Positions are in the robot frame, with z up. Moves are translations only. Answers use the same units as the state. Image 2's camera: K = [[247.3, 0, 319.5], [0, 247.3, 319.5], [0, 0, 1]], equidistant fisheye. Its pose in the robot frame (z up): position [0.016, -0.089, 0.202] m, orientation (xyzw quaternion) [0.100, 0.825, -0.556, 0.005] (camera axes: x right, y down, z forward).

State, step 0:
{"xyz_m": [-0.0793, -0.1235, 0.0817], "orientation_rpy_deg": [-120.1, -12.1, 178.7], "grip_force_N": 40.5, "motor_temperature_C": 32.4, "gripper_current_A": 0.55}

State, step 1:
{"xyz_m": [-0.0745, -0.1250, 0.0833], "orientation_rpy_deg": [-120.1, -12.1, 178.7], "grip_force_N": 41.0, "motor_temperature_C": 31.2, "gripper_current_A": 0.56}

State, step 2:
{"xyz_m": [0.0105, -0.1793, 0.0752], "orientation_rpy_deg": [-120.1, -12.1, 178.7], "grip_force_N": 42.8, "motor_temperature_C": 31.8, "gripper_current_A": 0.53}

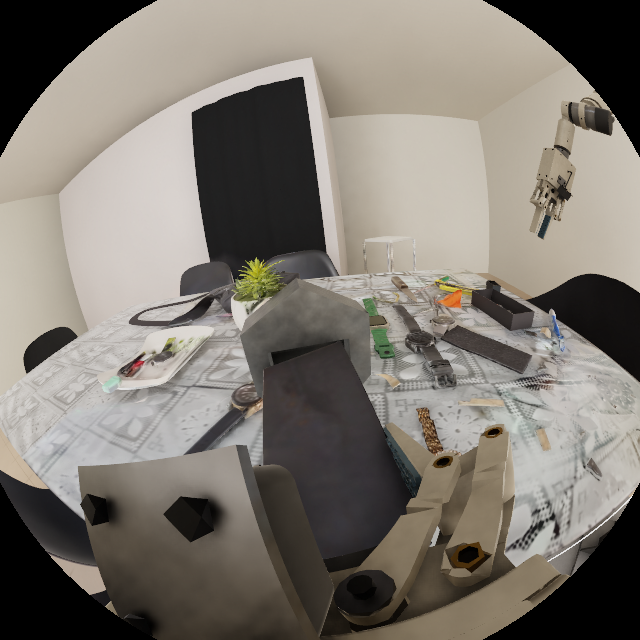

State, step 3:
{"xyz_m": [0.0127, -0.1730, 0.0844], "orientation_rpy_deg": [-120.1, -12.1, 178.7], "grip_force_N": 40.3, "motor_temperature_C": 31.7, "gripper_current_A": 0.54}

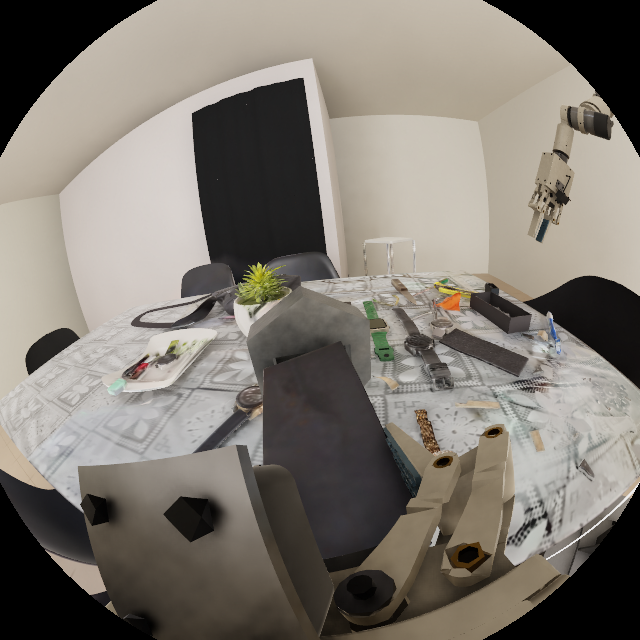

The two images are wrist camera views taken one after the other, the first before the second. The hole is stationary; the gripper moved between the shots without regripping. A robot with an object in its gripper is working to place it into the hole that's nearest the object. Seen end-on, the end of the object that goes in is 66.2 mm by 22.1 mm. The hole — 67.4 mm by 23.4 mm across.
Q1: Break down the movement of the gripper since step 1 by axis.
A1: [0.0872, -0.0480, 0.0011]

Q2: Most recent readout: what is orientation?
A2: [-120.1, -12.1, 178.7]

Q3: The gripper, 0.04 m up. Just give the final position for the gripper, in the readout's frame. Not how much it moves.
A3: [0.0127, -0.1730, 0.1244]
